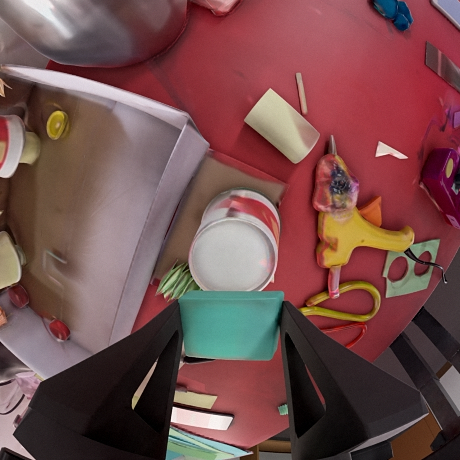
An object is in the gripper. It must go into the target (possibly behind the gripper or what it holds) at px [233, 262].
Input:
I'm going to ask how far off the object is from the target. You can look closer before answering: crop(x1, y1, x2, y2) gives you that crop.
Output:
crop(150, 200, 340, 390)
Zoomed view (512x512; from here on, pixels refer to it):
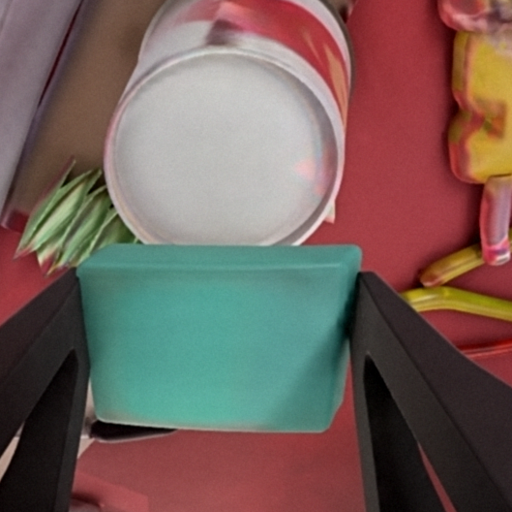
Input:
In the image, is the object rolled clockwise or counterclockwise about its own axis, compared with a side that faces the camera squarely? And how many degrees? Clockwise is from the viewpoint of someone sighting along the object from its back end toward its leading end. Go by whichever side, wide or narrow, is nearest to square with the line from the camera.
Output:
Counterclockwise, 0.7 degrees
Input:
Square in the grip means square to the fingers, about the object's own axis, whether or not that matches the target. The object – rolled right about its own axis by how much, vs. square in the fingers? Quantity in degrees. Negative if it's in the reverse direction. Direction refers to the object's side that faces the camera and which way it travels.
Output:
-0.5
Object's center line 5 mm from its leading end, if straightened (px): [229, 351]
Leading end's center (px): [230, 334]
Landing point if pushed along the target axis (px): [232, 251]
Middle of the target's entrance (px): [223, 169]
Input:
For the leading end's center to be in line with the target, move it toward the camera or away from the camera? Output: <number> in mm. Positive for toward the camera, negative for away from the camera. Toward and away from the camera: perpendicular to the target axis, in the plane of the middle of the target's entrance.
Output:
21.0
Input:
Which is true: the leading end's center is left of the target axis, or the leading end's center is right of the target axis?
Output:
Right
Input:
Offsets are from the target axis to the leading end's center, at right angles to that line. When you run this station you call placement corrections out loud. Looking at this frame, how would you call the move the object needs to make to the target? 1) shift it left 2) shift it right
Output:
1
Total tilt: 1.9 degrees
